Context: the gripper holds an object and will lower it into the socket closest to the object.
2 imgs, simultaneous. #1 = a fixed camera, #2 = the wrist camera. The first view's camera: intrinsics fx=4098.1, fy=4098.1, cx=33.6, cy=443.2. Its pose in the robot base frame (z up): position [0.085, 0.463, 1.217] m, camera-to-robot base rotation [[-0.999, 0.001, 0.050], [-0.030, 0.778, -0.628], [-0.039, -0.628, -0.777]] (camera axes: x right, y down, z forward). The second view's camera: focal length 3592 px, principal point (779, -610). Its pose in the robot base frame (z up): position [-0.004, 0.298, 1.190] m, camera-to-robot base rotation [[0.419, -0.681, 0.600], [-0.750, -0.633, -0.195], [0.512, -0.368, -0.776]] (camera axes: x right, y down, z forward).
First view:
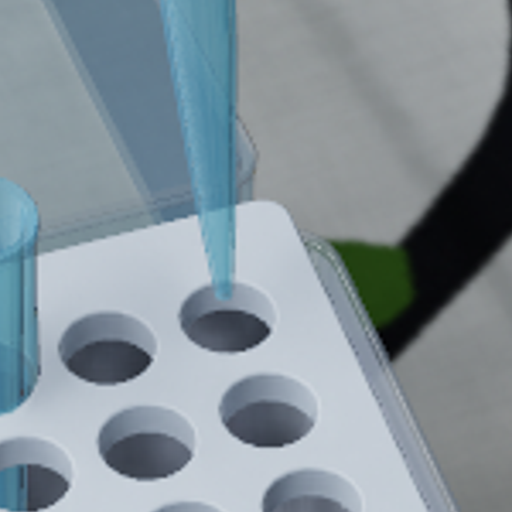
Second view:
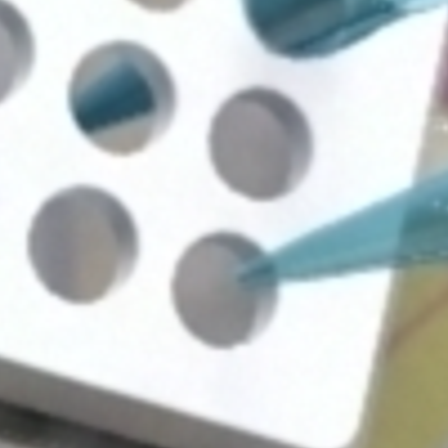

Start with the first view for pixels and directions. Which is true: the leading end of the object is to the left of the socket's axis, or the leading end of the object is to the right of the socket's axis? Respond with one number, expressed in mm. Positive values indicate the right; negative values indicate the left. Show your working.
Leading end at (224, 294), socket at (228, 315)
Gap along the axis ≈ 2.9 mm
Pushed straight in, it lands at (224, 317)
Its miss has a component of 4.2 px to the left
Scale that way ≈ 12.04 px/mm
Offset = 4.2 / 12.04 = 0.3 mm
So: -0.3

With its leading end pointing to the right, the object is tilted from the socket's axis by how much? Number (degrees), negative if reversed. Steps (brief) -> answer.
Leading end at (224, 294)
20 mm back along its center line: (207, 107)
If it were straight, that would be at (223, 128)
The difference has a component of 15.6 px to the left
At about 12.67 px/mm, that's 15.6 / 12.67 = 1.2 mm
Its back end leans asin(1.2 / 20) = 3° that way, so its leading end points to the right
So: 3

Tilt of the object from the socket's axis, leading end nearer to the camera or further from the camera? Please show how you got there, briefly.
Leading end at (224, 294)
20 mm back along its center line: (207, 107)
If it were straight, that would be at (223, 128)
The difference has a component of 22.4 px further from the camera
At about 9.21 px/mm, that's 22.4 / 9.21 = 2.4 mm
Its back end leans asin(2.4 / 20) = 7° that way, so its leading end points nearer to the camera
So: Nearer
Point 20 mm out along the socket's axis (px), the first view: (227, 151)
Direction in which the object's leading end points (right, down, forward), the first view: [0.10, 0.72, 0.69]
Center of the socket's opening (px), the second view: (226, 290)
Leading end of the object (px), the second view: (243, 277)
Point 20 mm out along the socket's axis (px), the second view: (348, 236)
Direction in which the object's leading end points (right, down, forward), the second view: [-0.62, 0.33, 0.71]
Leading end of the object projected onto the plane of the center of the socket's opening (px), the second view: (226, 284)

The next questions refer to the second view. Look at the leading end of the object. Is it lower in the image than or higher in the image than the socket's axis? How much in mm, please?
Higher, 0.4 mm

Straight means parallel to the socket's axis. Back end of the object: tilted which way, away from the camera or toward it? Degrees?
Away from the camera, 7°

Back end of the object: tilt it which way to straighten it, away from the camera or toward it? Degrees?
Toward the camera, 7°
